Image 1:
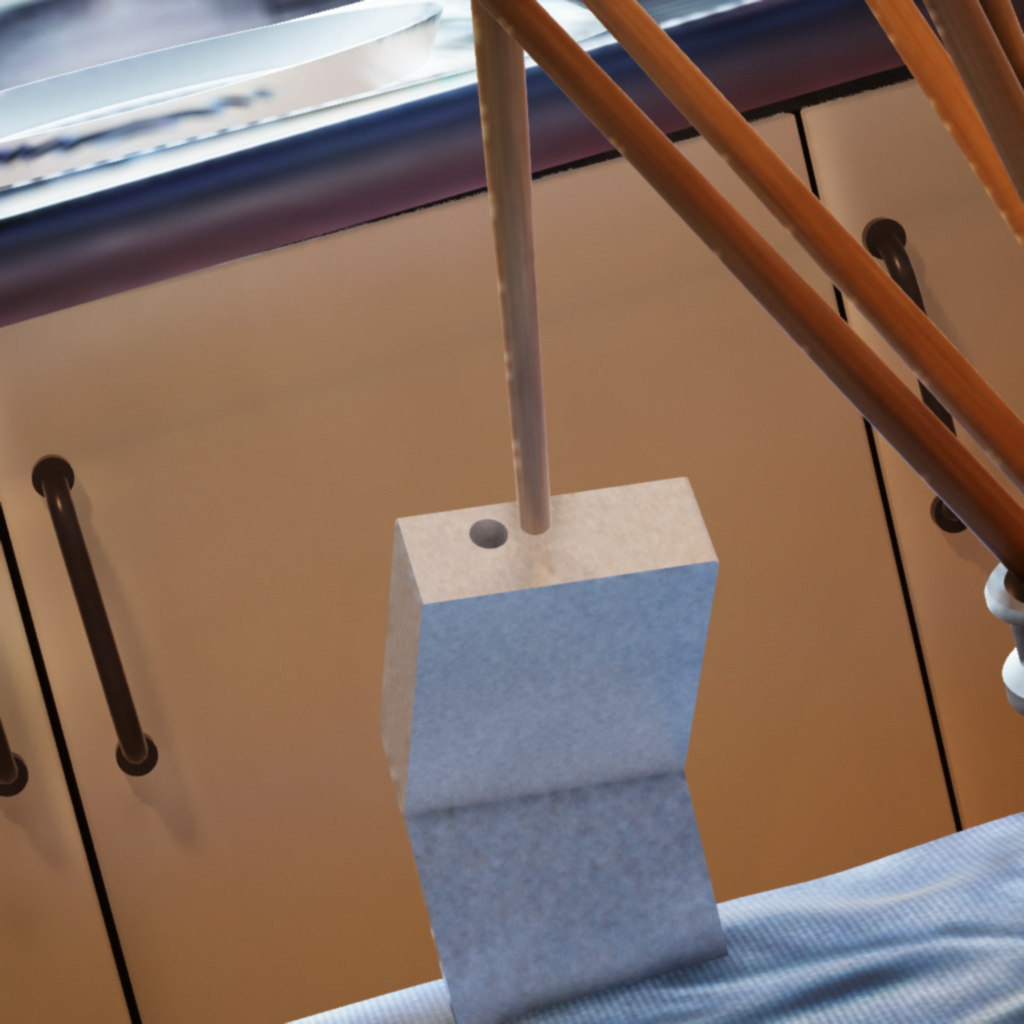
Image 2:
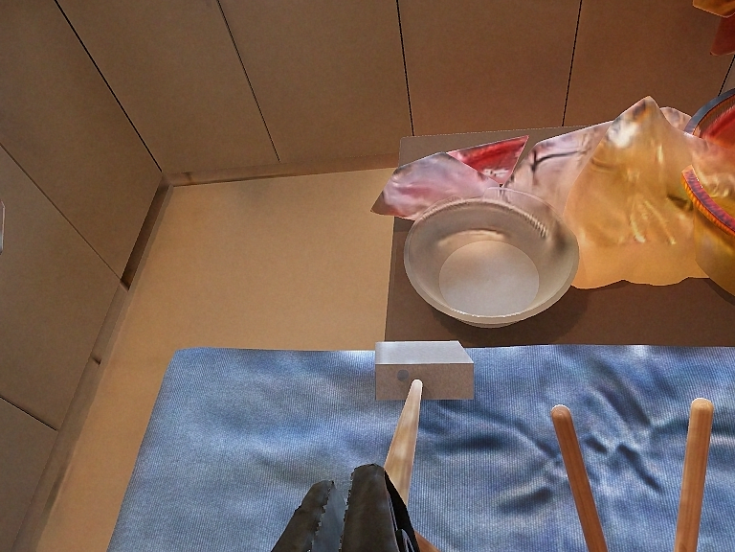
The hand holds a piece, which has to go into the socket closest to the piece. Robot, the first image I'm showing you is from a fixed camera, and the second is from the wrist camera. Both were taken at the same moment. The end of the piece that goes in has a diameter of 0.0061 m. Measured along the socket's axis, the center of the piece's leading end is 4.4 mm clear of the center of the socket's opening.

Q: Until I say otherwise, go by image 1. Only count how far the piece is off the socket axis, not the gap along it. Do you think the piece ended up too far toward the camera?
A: Yes
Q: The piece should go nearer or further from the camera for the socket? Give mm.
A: Further, 1.2 mm.
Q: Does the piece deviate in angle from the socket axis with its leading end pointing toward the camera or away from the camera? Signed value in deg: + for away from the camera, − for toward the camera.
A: -4
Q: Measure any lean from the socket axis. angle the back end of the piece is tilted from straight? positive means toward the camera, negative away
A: -4°
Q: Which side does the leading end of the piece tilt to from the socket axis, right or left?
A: Right
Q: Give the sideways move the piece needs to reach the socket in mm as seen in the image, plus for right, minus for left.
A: -8.1 mm
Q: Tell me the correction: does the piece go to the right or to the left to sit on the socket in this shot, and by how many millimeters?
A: To the left, 8.1 millimeters
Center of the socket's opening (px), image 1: [488, 533]
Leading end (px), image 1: [535, 528]
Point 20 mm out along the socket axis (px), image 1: [496, 458]
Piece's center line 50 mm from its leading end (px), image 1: [519, 314]
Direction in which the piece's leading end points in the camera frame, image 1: [0.06, 0.72, 0.69]
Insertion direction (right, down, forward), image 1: [-0.07, 0.65, 0.75]
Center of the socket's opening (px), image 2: [403, 375]
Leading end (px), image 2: [417, 384]
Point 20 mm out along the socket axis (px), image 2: [404, 385]
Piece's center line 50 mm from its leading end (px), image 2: [413, 401]
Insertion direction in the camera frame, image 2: [0.02, -0.08, 1.00]
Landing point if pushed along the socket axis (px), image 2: [416, 382]
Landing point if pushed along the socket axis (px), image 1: [533, 544]
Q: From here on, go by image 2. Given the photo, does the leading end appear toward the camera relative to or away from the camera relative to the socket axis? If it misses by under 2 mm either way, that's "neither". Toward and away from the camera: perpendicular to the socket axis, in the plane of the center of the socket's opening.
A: Away
